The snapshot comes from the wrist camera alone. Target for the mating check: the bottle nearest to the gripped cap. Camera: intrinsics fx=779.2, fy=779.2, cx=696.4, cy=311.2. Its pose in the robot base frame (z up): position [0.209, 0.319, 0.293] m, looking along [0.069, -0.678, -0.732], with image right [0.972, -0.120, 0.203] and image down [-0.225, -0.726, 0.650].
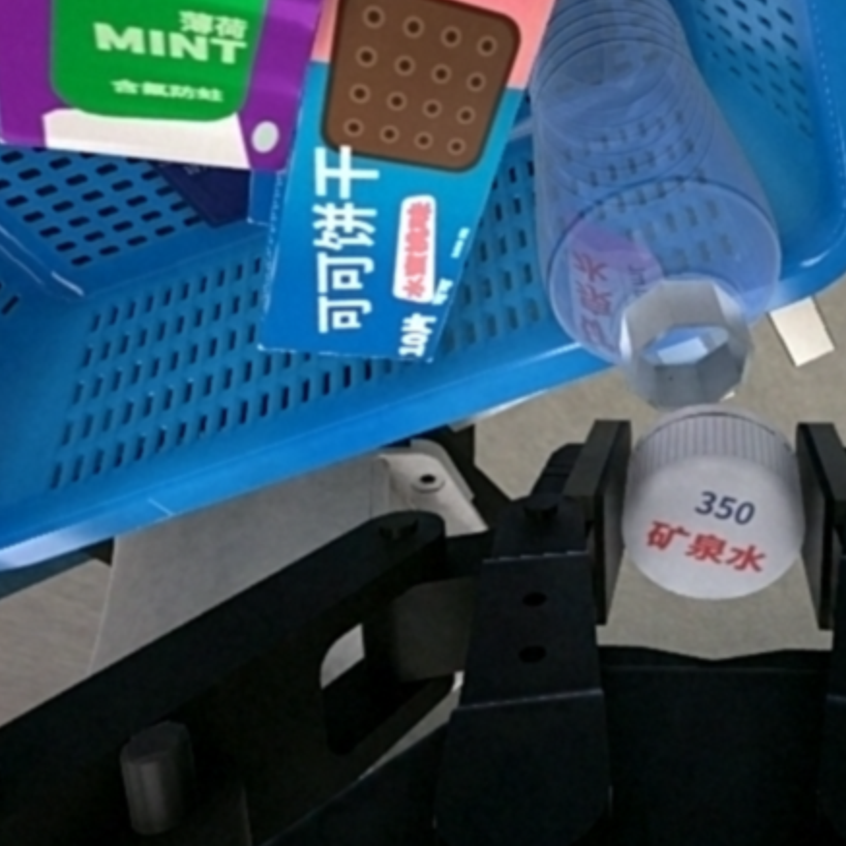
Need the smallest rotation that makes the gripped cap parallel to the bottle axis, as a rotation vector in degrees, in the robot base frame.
[17, 10, 0]

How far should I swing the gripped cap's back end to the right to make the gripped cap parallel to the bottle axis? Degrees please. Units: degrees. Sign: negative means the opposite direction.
9

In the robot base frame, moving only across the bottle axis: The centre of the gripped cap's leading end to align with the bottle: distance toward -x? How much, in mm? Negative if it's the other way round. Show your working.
Move to the right ≈ 1.6 mm, along [1.00, 0.06, 0.00]
Move further from the camera ≈ -8.3 mm, along [0.06, -1.00, 0.00]
x: 1.6 × 1.0 + -8.3 × 0.06 = 1.1 mm
Final answer: -1.1

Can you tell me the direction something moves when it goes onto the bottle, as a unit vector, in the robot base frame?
[0.00, 0.00, -1.00]

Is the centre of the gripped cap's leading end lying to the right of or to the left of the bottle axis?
Left

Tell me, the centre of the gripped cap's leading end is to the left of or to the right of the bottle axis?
Left

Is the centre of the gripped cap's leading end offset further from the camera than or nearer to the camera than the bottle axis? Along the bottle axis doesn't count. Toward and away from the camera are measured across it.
Further

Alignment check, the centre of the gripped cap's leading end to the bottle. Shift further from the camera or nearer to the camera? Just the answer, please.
Nearer

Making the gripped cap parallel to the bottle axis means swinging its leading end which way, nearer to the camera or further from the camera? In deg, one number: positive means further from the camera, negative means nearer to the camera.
-17

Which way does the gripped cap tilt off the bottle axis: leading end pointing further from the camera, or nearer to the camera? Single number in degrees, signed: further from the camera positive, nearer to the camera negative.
17

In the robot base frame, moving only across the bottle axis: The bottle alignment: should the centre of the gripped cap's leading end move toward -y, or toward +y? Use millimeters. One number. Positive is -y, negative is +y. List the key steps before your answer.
Move to the right ≈ 1.6 mm, along [1.00, 0.06, 0.00]
Move further from the camera ≈ -8.3 mm, along [0.06, -1.00, 0.00]
y: 1.6 × 0.06 + -8.3 × -1.0 = 8.4 mm
Final answer: -8.4

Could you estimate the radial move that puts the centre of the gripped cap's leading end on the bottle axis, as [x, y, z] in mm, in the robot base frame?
[1.1, 8.4, 0.0]

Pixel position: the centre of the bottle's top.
[691, 368]

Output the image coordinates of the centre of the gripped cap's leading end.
[712, 474]

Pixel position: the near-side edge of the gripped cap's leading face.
[697, 403]

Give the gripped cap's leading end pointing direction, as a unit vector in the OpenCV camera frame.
[0.01, -0.45, 0.89]

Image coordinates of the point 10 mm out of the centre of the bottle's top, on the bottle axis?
[701, 404]

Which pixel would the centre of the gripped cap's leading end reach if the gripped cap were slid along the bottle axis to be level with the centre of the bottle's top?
[691, 396]

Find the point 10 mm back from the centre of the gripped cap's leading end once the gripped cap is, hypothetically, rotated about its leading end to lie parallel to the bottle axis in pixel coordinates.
[724, 517]

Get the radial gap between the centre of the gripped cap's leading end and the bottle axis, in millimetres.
8.5
